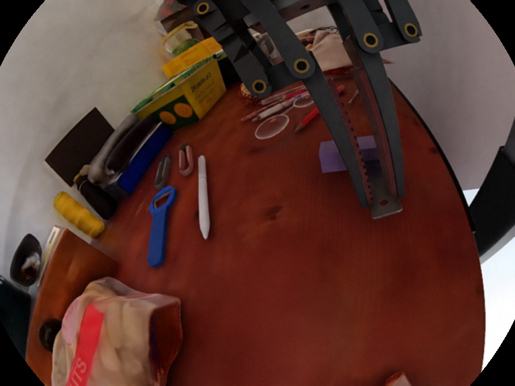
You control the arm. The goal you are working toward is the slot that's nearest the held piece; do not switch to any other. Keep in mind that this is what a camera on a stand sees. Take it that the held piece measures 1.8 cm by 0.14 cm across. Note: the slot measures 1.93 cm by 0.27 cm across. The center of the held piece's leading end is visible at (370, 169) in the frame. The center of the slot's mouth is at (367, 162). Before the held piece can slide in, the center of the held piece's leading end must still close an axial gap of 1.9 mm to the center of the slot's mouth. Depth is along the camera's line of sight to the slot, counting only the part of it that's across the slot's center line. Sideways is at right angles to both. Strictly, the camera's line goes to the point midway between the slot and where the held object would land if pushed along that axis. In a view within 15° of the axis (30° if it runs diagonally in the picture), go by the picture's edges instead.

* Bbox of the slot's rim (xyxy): [354, 159, 380, 165]
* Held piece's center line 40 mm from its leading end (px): (384, 205)
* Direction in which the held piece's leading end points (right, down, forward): [0.26, -0.58, 0.77]
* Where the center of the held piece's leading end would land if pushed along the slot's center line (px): (369, 168)

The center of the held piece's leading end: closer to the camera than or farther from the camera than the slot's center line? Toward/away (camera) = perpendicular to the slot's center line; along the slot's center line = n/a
Farther

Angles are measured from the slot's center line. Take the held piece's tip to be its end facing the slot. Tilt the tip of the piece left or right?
Right

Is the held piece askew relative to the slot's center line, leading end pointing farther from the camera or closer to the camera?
Closer

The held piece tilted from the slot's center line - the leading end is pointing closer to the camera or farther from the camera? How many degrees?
Closer, 4 degrees

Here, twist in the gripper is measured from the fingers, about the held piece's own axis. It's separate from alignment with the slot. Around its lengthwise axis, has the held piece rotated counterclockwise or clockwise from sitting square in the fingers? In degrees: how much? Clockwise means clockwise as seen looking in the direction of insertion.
Counterclockwise, 2 degrees

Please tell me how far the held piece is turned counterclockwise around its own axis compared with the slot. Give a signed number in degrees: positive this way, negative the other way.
12

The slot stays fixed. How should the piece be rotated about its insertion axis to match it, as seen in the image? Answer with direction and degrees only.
clockwise 12 degrees
